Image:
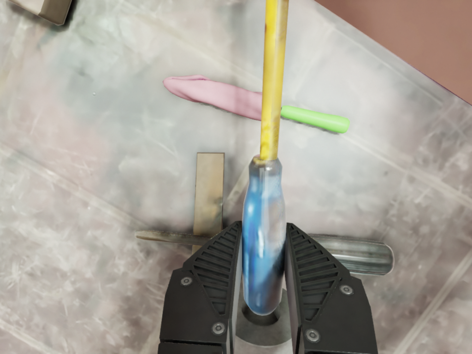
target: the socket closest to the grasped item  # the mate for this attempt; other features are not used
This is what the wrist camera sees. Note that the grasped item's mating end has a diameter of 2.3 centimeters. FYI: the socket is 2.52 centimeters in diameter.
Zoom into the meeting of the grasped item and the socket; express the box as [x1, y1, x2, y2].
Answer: [130, 144, 340, 354]
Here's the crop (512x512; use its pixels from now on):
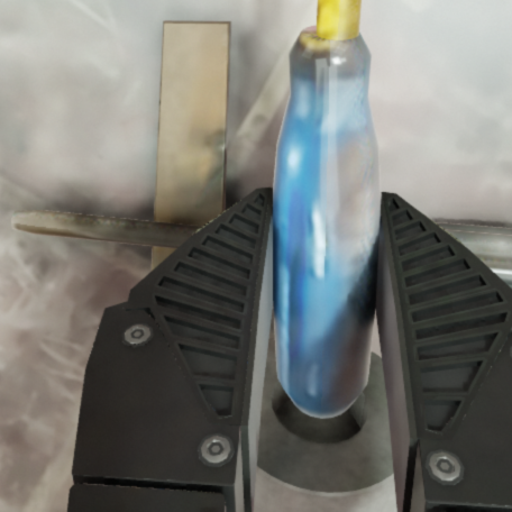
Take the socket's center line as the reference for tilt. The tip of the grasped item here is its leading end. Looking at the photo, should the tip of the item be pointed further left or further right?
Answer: It should be pointed further left.
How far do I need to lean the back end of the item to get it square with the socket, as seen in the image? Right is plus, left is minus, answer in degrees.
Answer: 3.9°
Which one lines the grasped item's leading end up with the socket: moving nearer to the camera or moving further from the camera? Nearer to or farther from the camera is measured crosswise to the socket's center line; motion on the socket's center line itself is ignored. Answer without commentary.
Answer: further
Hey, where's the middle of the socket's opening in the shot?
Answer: (319, 402)
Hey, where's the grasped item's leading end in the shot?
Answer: (321, 397)
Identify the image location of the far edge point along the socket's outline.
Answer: (323, 366)
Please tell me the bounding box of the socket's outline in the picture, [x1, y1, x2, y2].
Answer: [271, 365, 368, 443]
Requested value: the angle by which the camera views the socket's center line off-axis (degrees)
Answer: 43.7°
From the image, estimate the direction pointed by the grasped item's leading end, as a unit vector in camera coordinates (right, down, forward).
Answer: [0.01, 0.93, 0.36]
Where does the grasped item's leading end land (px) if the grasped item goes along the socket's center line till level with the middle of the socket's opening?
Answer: (319, 411)
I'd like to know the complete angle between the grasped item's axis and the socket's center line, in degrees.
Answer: 3.9°
